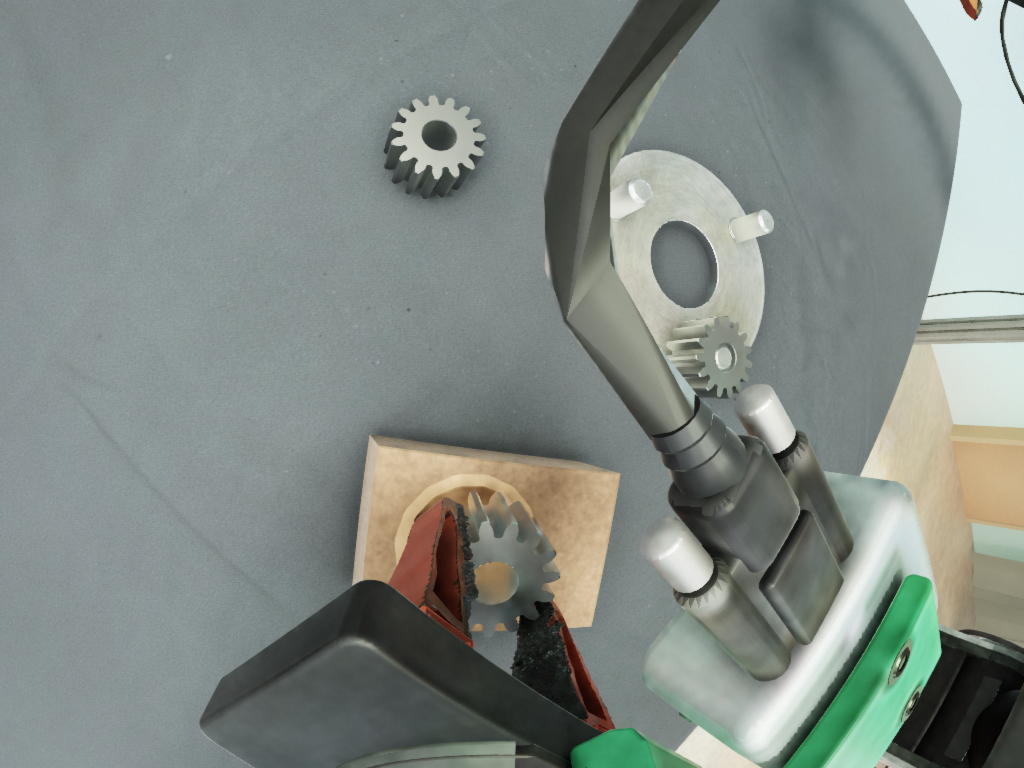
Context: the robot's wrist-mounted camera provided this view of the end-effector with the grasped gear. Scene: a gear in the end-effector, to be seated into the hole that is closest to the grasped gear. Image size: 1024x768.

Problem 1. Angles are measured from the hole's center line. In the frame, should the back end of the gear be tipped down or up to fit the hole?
up
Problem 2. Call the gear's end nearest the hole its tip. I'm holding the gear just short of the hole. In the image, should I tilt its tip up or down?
Down
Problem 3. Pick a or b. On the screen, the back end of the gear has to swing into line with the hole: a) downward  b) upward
b
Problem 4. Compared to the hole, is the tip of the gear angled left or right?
Right.
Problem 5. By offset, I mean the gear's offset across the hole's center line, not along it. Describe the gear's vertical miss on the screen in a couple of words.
Too far up
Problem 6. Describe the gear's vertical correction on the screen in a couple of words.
Move it down
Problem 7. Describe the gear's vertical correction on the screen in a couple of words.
Move it down
